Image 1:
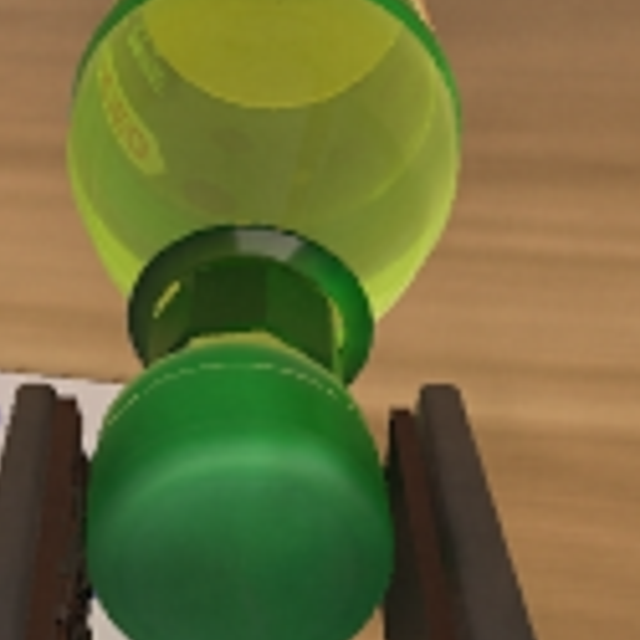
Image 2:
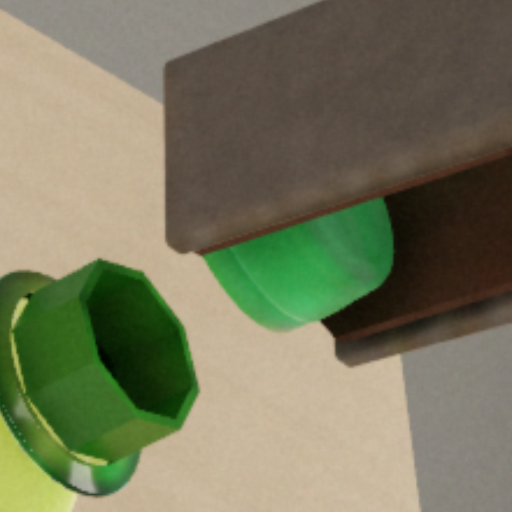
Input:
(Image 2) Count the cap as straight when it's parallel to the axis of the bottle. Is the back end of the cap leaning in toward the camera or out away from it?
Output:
away
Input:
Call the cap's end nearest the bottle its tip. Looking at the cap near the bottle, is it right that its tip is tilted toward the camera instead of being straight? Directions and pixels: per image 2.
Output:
Yes
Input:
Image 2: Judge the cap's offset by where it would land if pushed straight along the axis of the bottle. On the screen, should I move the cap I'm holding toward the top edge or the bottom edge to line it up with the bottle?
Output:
bottom
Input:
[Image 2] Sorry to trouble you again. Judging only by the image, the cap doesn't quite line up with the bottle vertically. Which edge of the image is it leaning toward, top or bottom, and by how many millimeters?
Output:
Top, 7.1 mm
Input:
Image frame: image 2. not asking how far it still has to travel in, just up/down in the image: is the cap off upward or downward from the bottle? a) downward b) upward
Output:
b
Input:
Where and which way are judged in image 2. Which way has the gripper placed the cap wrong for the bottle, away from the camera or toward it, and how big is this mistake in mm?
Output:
Away from the camera, 4.9 mm.
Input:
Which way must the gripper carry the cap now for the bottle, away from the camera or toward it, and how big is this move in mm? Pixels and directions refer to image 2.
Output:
Toward the camera, 4.9 mm.
